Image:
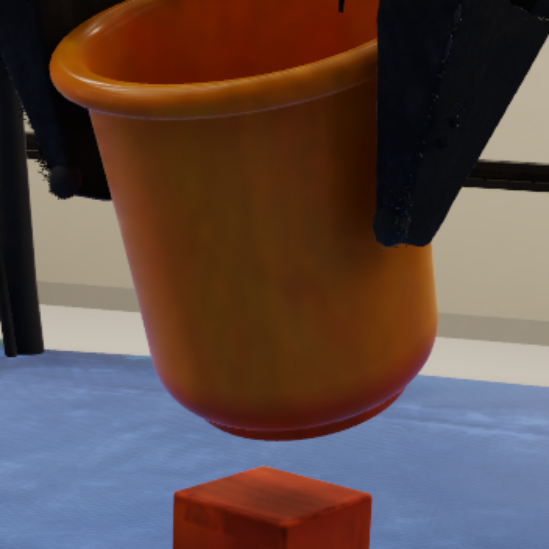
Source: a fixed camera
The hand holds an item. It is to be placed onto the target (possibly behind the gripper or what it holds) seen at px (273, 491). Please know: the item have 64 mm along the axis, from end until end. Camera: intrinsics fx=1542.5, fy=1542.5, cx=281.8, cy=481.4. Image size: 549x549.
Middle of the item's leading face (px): (302, 382)
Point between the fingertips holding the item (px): (234, 189)
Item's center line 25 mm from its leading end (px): (280, 252)
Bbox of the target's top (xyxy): [169, 463, 376, 524]
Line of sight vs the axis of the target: 73 degrees
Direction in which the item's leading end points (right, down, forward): [0.15, 0.82, 0.55]
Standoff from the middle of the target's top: 0.0180 m
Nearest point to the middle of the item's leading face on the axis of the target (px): (277, 390)
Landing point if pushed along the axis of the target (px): (297, 482)
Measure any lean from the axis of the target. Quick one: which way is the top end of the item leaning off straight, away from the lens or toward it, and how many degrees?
Toward the lens, 17°
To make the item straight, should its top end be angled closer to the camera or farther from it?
It should be angled farther from the camera.
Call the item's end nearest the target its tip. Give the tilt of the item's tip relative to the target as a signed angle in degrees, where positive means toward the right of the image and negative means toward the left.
+11°
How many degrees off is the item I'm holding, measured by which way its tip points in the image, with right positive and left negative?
11°
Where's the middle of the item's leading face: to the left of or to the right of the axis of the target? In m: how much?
0.0041 m right
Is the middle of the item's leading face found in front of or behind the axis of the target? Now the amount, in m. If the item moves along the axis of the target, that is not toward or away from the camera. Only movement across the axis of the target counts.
0.0067 m behind
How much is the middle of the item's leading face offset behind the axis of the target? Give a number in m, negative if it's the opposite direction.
0.0067
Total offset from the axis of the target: 0.0078 m
